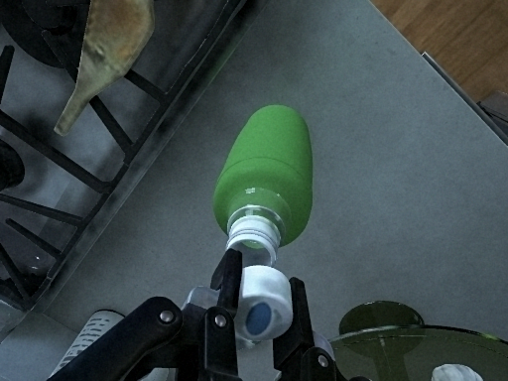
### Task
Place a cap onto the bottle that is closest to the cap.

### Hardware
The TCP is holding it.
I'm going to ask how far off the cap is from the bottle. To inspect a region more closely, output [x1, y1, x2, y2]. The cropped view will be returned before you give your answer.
[190, 210, 320, 340]
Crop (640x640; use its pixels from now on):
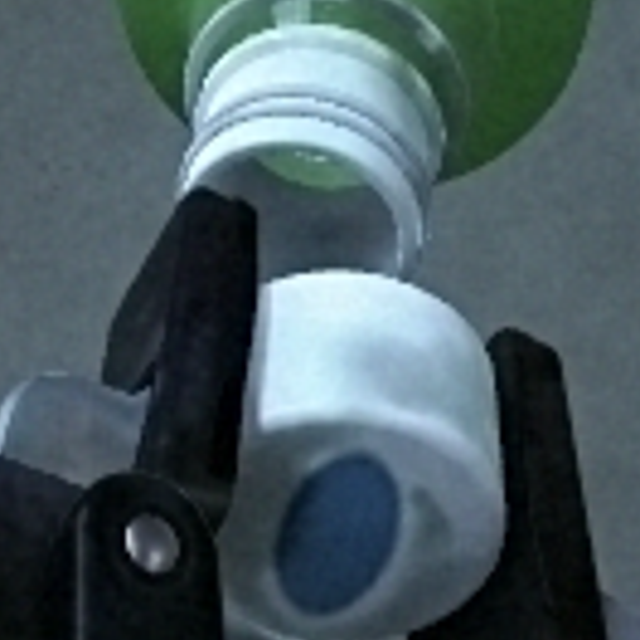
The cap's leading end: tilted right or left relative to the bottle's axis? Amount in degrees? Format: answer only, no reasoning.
6 deg left
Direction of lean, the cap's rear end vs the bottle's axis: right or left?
right
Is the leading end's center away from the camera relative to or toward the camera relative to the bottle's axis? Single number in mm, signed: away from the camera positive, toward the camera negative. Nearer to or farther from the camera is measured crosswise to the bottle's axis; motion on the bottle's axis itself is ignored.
2.9
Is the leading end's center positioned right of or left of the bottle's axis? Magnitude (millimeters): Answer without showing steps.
6.8 mm right
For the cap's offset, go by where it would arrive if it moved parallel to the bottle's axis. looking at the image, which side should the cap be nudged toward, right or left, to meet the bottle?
left
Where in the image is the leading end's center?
[338, 391]
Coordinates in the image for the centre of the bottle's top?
[295, 241]
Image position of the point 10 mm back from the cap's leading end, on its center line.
[337, 473]
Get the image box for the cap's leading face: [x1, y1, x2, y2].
[182, 270, 493, 501]
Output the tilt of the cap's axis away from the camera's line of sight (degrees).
45
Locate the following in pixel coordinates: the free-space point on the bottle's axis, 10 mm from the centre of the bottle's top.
[282, 307]
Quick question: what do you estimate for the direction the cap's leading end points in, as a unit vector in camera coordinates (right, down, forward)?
[0.02, -0.47, 0.88]
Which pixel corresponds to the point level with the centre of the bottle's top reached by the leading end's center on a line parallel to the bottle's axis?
[355, 274]
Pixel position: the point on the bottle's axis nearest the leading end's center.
[272, 356]
